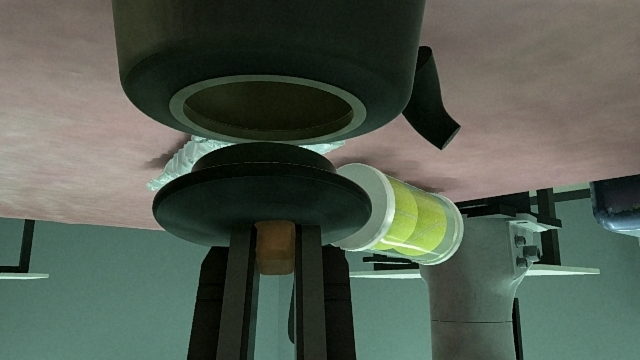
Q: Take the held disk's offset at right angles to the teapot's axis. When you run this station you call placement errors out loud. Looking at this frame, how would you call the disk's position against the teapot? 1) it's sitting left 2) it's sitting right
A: 1
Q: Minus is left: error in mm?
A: -0.8 mm
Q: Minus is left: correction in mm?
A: 0.8 mm
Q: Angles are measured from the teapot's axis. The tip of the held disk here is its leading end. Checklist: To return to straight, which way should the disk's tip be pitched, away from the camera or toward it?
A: The tip should be pitched 13° toward the camera.
